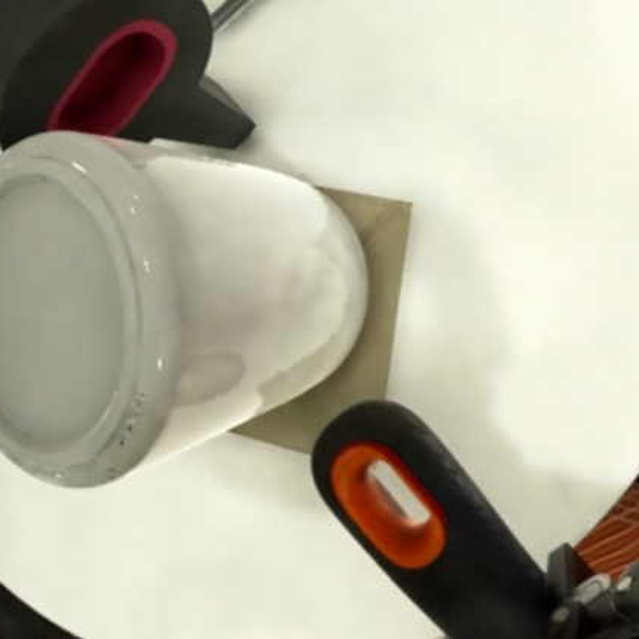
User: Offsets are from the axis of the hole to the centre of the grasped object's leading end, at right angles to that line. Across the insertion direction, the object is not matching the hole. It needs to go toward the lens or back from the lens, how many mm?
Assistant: Toward the lens, 31.0 mm.
